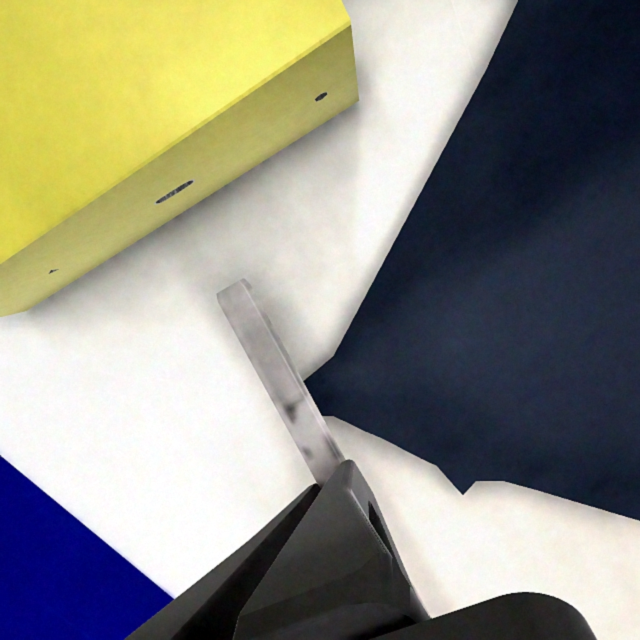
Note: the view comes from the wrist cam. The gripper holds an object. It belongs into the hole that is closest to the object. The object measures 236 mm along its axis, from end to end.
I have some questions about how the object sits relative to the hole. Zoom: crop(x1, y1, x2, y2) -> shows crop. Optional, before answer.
crop(40, 110, 380, 450)
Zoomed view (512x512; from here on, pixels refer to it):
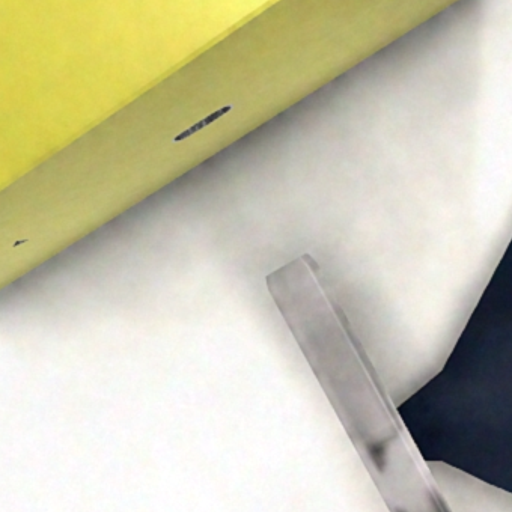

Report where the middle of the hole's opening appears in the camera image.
(202, 123)

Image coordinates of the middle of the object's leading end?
(286, 265)

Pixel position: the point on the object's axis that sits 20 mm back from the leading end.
(334, 354)

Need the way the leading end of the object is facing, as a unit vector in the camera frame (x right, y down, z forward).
[-0.47, -0.88, -0.04]

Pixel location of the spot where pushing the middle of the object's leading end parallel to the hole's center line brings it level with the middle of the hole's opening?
(201, 118)

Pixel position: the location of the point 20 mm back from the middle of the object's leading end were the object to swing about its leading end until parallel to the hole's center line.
(336, 352)

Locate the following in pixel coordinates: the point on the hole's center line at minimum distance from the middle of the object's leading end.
(285, 266)

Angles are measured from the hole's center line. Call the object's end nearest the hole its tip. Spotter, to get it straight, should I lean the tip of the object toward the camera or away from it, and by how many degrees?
Toward the camera, 5.2°

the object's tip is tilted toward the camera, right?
no

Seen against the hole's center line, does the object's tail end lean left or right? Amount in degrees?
1.4° left

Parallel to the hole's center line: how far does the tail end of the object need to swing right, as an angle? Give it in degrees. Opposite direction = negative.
1.4

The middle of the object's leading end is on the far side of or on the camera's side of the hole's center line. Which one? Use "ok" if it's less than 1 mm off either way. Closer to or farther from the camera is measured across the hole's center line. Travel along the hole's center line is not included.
camera's side

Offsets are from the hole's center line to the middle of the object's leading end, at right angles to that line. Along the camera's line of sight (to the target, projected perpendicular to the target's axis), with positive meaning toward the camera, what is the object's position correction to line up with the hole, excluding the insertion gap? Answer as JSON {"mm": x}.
{"mm": -3.1}

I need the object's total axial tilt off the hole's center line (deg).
5.4
